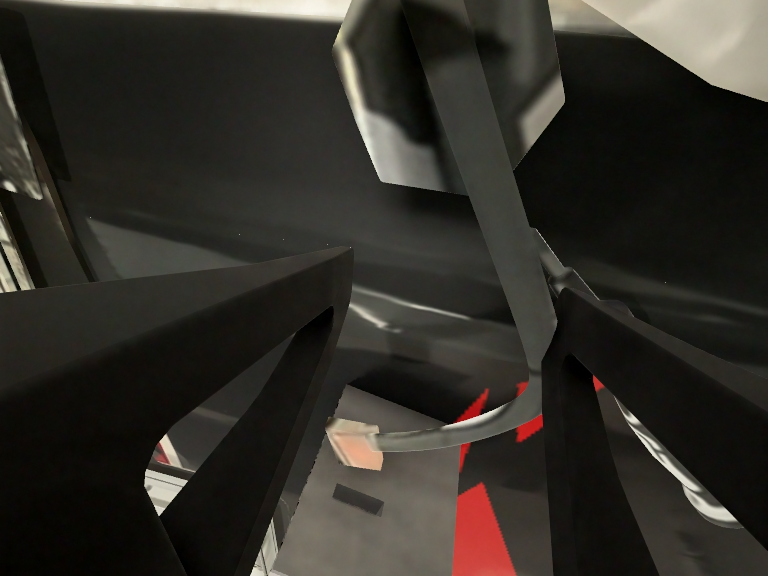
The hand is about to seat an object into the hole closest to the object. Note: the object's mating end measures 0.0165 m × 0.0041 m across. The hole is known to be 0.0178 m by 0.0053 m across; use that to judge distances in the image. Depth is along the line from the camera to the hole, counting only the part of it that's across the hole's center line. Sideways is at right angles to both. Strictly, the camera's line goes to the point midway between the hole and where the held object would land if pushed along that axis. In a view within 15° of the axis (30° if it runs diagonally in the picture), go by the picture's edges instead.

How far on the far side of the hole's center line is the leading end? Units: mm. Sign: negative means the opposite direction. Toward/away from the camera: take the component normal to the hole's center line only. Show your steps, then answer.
Leading end at x=357, y=462, hole at x=358, y=499
Gap along the axis ≈ 13.4 mm
Pushed straight in, it lands at x=347, y=481
Its miss has a component of 9.3 px to the far side
Scale that way ≈ 2.85 px/mm
Offset = 9.3 / 2.85 = 3.3 mm
Final answer: +3.3
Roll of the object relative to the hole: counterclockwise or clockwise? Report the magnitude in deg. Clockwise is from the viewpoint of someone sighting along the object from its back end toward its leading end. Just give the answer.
Counterclockwise, 1°
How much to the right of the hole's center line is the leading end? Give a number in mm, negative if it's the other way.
-6.1
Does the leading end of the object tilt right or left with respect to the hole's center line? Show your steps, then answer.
Leading end at x=357, y=462
50 mm back along its center line: x=360, y=354
If it were straight, that would be at x=406, y=365
The difference has a component of 44.8 px left
At about 3.9 px/mm, that's 44.8 / 3.9 = 11.5 mm
Its back end leans asin(11.5 / 50) = 13° that way, so its leading end points right
Final answer: Right
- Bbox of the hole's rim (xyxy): [331, 483, 384, 517]
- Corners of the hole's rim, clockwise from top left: x=336, y=483, x=384, y=501, x=381, y=517, x=331, y=497
